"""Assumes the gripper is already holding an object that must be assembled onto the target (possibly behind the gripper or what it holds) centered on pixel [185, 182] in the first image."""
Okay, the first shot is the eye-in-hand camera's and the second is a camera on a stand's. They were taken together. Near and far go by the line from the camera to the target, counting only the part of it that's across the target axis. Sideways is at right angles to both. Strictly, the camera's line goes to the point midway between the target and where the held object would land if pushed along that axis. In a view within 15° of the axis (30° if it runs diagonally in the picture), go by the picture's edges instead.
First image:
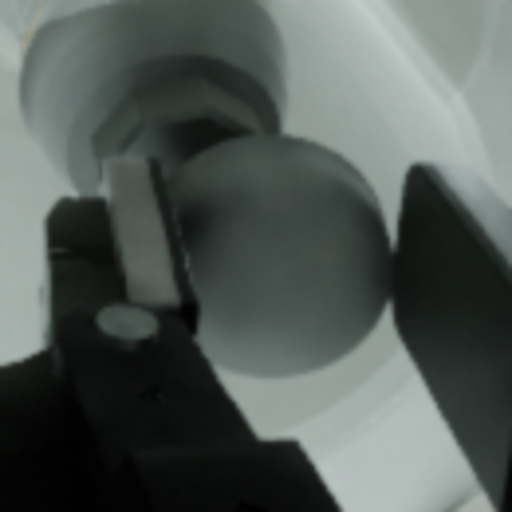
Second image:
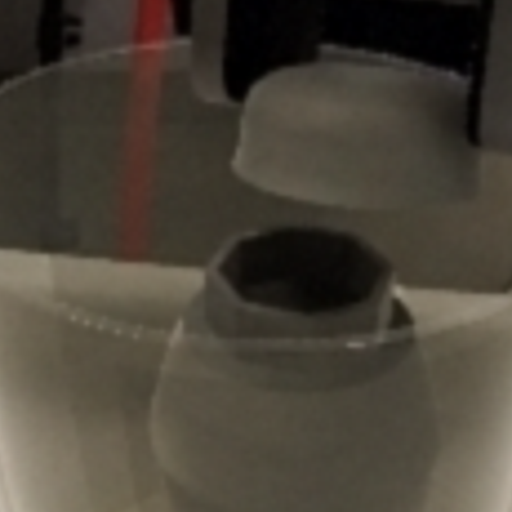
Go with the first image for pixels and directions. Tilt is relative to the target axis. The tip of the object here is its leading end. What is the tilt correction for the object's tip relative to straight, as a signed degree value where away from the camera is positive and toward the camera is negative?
-11°
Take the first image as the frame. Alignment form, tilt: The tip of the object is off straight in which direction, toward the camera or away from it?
The tip is off straight by 11° away from the camera.
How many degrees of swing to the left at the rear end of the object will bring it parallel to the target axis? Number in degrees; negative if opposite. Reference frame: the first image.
0
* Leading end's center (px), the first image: [262, 245]
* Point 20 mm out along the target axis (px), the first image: [218, 281]
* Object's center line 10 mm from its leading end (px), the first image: [279, 287]
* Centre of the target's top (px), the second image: [300, 268]
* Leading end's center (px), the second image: [359, 171]
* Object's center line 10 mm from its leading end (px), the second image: [367, 87]
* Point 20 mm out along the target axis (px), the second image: [308, 118]
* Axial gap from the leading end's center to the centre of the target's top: 14.7 mm
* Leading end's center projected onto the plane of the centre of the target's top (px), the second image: [351, 280]
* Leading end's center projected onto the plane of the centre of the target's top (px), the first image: [235, 175]
